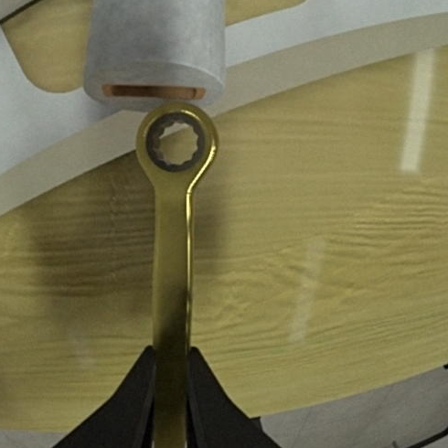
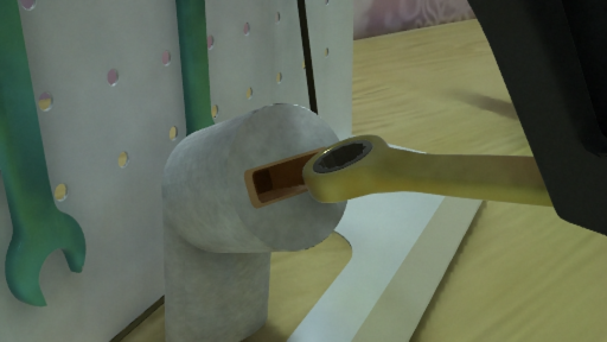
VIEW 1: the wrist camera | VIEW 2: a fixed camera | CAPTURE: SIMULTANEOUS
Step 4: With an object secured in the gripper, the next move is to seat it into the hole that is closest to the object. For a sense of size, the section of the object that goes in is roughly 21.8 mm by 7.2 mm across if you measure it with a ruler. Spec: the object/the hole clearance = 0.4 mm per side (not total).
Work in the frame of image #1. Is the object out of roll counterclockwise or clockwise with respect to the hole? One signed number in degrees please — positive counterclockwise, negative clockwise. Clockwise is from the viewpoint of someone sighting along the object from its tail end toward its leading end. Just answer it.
17
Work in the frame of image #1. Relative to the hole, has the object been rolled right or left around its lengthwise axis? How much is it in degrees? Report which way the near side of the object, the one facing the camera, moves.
17 deg left
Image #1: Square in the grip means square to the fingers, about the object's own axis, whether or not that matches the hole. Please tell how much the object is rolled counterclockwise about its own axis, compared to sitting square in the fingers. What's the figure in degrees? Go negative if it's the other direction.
13
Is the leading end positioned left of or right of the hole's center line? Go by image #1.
right
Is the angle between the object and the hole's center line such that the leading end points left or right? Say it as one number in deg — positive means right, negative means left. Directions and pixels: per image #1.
0
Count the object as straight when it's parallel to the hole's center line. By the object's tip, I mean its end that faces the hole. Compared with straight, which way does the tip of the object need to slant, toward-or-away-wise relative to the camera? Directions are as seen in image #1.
Away from the camera
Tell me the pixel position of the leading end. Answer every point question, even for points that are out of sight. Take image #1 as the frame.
(179, 102)
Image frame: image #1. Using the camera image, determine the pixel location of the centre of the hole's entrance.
(153, 91)
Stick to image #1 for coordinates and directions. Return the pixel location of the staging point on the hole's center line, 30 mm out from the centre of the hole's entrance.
(148, 203)
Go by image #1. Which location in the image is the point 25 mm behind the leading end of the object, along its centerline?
(175, 196)
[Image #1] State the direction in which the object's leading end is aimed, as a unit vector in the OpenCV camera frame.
[0.04, -0.98, -0.20]
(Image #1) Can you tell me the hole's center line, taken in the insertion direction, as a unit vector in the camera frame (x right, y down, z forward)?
[0.03, -1.00, -0.04]
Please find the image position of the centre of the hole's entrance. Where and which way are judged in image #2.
(292, 176)
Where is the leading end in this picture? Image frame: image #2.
(319, 166)
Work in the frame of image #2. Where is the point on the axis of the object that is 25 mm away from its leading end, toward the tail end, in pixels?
(388, 170)
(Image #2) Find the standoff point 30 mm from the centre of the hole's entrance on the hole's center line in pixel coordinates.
(368, 162)
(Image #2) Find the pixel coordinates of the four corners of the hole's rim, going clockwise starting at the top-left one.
(250, 172), (322, 150), (330, 180), (259, 204)
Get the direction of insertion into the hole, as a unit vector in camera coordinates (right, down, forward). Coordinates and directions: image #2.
[-0.56, 0.11, 0.82]
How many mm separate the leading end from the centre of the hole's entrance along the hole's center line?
3.0 mm
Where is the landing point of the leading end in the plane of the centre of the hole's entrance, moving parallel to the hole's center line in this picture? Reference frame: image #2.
(312, 167)
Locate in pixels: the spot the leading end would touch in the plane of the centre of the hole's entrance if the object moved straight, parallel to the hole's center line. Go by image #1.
(179, 92)
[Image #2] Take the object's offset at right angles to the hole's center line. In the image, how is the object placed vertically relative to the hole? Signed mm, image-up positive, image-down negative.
+1.3 mm
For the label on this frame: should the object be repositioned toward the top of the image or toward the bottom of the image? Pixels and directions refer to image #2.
Bottom
